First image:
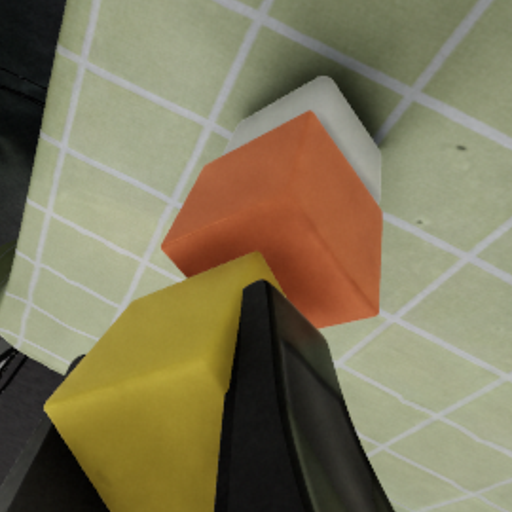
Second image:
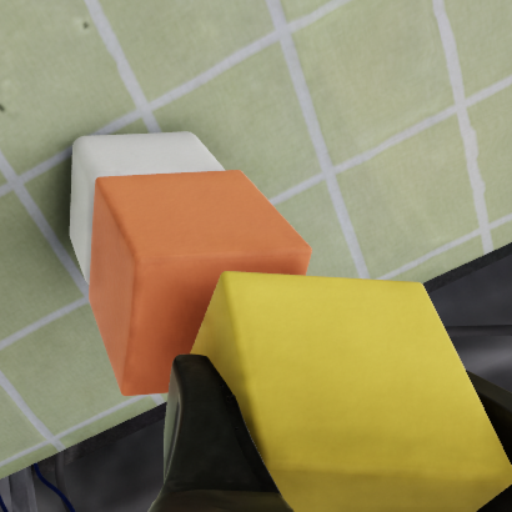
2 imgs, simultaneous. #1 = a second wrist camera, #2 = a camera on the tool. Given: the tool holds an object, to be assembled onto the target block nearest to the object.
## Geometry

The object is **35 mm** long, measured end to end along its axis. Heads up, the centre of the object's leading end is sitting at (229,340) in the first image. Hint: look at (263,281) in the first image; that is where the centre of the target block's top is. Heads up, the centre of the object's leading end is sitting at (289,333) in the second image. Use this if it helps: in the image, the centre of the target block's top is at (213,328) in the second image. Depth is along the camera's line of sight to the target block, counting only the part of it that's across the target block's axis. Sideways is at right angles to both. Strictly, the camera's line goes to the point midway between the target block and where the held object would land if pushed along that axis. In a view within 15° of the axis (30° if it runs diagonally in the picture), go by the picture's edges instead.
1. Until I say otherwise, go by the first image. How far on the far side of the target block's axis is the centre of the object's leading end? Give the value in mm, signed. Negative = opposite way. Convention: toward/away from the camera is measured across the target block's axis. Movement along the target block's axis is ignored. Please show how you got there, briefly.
The first image: leading end at (229,340), target block at (263,281)
The second image: leading end at (289,333), target block at (213,328)
Let g be the gap along the axis, d the offset away from the first image's camera, and s the offset to the right in the first image
s ≈ -3.4 mm
In the first image it looks 14.4 mm out along the axis: 0.74 g + 0.68 d + 0.01 s = 14.4
In the second image it looks 11.7 mm across the axis (right is positive): 0.97 d - 0.23 s = 11.7
Solving: g = 9.2 mm, d = 11.3 mm
=> 11.3

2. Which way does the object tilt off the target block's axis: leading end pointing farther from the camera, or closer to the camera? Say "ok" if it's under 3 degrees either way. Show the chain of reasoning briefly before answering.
If it were straight, the object would be seen about 55° from end-on
It's seen about 39° from end-on
Its rear end leans 55 - 39 = 16° closer to the camera, so its leading end points farther from the camera
=> farther

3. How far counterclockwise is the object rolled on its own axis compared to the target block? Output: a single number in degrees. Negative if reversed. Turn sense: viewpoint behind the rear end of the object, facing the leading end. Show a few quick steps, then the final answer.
Across its leading end, its midline runs from (190,275) to (266,403)
Matched to the target block, that would run from (188,276) to (269,403)
So it's rolled about 2° clockwise
=> -2

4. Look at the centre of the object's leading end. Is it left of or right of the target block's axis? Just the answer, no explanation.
left

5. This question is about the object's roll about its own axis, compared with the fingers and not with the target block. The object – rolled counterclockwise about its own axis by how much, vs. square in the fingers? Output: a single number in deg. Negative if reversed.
-3

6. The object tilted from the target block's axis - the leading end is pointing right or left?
right

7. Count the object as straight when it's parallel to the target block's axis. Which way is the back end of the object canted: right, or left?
It's canted left.

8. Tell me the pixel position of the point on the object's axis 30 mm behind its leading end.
(180,448)

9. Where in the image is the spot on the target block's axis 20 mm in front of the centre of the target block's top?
(242,358)

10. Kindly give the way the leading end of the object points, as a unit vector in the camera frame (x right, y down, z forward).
[0.36, -0.30, 0.88]

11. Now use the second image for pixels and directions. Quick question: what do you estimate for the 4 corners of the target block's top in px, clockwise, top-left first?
(136,259), (316,247), (279,385), (121,400)

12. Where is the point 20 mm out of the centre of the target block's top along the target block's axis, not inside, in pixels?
(254,400)

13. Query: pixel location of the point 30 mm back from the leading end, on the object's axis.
(335,490)

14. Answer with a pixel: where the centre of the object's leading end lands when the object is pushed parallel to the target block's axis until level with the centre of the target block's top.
(268,303)

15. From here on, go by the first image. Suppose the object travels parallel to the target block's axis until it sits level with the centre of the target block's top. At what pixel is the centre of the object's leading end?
(239,308)
